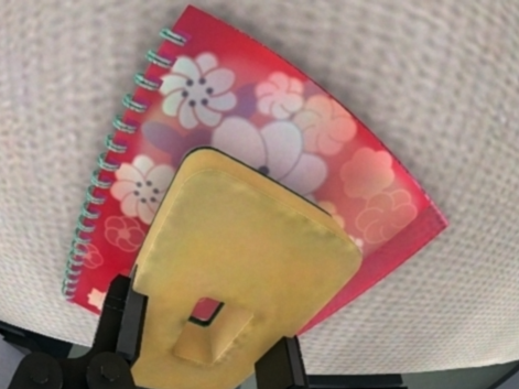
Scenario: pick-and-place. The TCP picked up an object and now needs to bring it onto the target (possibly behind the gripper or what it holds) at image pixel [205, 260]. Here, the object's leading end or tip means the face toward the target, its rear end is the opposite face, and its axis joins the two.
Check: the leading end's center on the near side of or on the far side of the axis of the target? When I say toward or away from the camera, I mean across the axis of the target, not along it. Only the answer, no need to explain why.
Near side
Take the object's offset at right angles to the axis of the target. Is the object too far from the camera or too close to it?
Too close to the camera, by 10 mm.
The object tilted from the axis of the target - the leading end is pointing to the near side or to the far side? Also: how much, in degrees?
7° to the far side
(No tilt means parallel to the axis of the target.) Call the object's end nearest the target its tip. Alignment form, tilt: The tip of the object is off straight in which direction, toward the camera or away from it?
The tip is off straight by 7° away from the camera.
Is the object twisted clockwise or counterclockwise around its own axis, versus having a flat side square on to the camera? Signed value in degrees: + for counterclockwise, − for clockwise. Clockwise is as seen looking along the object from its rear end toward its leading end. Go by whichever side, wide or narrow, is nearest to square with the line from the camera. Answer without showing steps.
-32
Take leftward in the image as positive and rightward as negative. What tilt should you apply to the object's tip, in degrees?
-11°
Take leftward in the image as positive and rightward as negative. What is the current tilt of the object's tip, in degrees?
11°
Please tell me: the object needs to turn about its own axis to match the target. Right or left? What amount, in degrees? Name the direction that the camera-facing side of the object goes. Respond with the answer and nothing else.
3° right
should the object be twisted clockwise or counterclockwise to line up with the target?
clockwise
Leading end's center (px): x=208, y=284
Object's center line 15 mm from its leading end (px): x=210, y=307
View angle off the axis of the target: 42°
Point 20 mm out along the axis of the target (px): x=200, y=286
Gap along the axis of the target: 0.026 m
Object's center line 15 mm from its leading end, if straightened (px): x=203, y=309
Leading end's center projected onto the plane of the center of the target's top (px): x=214, y=248
